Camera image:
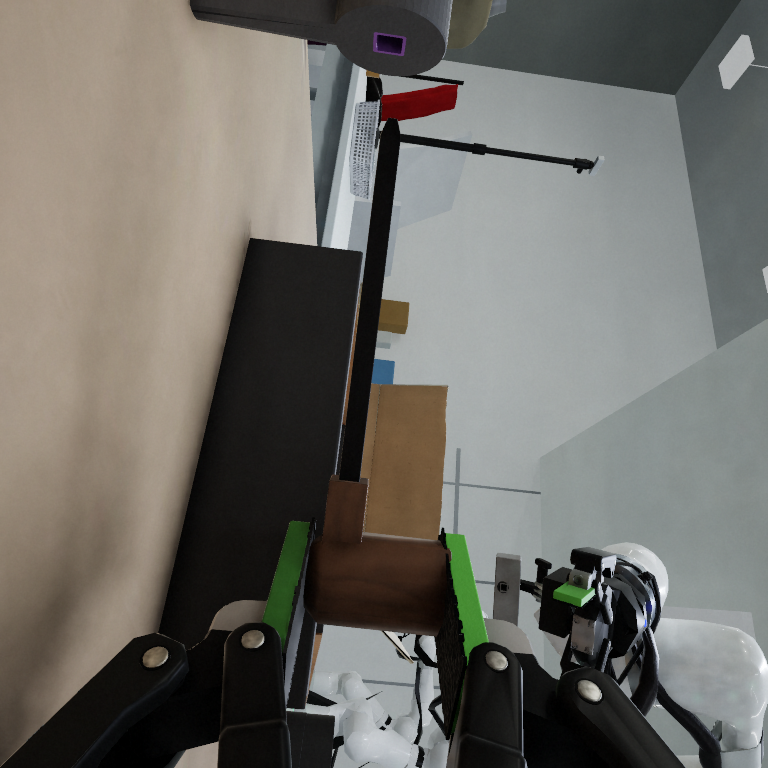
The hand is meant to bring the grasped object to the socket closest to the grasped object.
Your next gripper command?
Tilt the grasped object's rear end 4° away from the camera, pivoting on its leading end. Move the grasped object 0.0036 m left and 0.0017 m away from the camera. Then guide it straight in.
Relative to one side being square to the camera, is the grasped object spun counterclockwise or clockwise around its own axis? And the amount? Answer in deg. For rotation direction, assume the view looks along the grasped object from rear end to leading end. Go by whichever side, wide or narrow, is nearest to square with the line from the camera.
1° counterclockwise
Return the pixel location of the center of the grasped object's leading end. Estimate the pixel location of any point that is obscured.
[392, 120]
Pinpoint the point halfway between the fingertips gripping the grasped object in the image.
[374, 557]
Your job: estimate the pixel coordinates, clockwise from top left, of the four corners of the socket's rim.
[377, 34], [403, 38], [401, 54], [376, 50]
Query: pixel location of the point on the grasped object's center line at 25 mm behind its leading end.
[382, 203]
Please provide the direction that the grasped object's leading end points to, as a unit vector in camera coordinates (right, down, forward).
[0.12, -0.99, 0.02]
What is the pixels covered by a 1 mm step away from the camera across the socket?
2.1
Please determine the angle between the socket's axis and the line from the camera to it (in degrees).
59
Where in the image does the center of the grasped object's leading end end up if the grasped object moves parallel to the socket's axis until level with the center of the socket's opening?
[401, 42]
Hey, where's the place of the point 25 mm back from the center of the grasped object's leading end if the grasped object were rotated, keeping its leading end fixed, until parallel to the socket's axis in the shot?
[382, 205]
